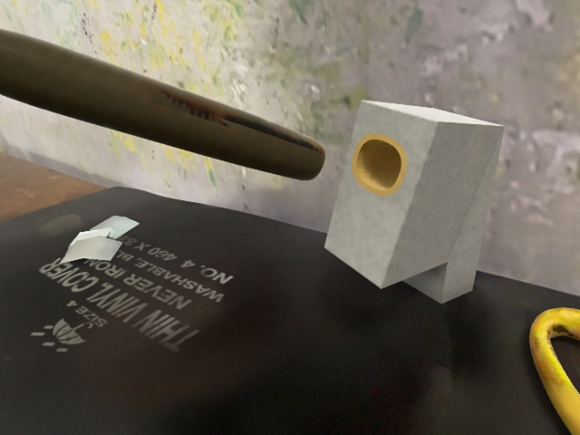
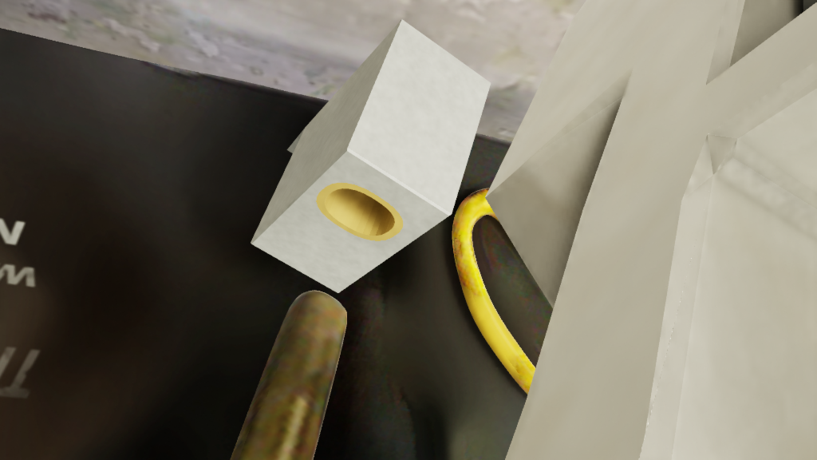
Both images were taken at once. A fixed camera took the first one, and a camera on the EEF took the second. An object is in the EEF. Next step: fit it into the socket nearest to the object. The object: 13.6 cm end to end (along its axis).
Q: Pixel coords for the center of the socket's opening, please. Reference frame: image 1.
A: (377, 164)

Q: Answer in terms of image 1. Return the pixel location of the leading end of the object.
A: (312, 161)

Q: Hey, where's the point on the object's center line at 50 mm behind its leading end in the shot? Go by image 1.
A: (109, 95)

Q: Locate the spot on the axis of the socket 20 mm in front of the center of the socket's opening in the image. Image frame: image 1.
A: (331, 167)

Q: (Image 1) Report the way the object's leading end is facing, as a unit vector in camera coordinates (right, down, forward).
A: [0.73, 0.11, 0.68]

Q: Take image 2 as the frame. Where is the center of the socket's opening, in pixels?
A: (359, 212)

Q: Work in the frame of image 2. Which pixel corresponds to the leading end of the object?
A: (321, 305)

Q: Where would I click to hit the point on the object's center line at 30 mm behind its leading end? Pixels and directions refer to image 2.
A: (283, 424)

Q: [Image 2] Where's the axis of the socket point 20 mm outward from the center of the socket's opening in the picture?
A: (332, 284)

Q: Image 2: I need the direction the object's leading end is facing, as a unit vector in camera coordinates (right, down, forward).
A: [0.15, -0.64, 0.75]

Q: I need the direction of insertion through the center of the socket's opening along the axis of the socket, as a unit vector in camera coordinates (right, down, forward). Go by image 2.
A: [0.26, -0.78, 0.57]

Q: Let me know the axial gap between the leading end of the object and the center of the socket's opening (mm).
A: 26.7 mm

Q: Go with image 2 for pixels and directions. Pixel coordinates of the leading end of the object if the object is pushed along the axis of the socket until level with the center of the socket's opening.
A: (359, 207)

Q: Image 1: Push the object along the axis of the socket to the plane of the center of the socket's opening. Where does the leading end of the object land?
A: (376, 158)

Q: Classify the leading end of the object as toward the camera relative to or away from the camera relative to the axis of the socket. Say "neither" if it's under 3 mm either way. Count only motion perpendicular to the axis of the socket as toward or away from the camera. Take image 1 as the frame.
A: neither

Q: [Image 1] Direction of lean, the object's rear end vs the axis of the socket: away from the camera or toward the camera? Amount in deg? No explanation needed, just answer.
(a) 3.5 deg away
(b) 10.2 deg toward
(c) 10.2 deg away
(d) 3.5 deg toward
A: d

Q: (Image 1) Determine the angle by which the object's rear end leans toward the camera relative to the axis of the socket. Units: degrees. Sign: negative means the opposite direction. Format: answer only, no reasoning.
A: 3.5
